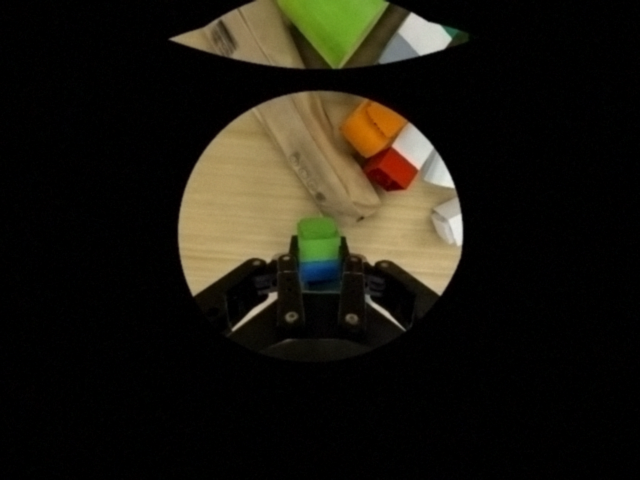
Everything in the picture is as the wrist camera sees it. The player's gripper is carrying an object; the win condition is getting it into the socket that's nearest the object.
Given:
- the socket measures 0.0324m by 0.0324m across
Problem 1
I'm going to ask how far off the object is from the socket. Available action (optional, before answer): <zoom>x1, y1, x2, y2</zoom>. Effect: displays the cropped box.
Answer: <zoom>270, 180, 400, 310</zoom>
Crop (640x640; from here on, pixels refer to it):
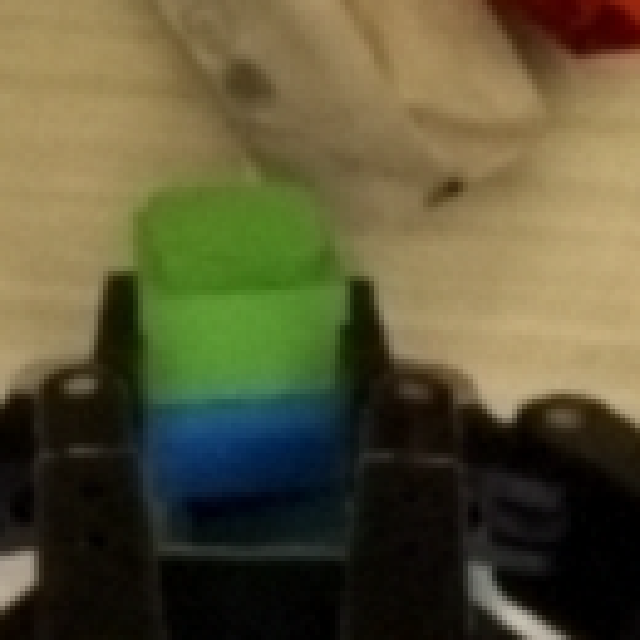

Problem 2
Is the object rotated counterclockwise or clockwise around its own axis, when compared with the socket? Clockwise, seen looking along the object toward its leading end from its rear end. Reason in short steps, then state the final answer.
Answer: Across its leading end, its midline runs from [147, 444] to [324, 429]
Matched to the socket, that would run from [147, 438] to [325, 434]
So it's rolled about 6° counterclockwise
Answer: counterclockwise

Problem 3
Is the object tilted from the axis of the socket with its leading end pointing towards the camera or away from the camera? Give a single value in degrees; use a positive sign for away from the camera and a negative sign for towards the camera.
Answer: 5

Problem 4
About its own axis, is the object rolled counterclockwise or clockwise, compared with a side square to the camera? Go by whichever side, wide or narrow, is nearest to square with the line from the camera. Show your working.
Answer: Across its leading end, its midline runs from [147, 444] to [324, 429]
Square to the camera, that would run from [147, 438] to [325, 435]
So it's rolled about 6° counterclockwise
Answer: counterclockwise

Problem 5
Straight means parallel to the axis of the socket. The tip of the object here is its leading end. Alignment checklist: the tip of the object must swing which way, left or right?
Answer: right

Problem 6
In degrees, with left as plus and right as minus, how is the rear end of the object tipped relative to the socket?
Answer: -11°

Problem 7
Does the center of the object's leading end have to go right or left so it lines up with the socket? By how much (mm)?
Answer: right, 0.5 mm

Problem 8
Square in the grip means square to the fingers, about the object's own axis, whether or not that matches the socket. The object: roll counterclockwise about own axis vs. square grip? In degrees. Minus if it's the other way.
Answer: 7
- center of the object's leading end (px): [236, 436]
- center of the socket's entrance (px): [253, 487]
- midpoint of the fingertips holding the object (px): [243, 325]
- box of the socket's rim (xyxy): [162, 422, 349, 561]
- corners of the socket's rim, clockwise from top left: [171, 454], [332, 422], [349, 525], [162, 561]
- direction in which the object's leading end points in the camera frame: [0.01, 0.87, 0.49]
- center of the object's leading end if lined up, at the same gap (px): [239, 435]
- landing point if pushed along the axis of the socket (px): [250, 489]
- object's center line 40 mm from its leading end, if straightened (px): [181, 234]
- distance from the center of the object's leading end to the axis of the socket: 0.6 mm
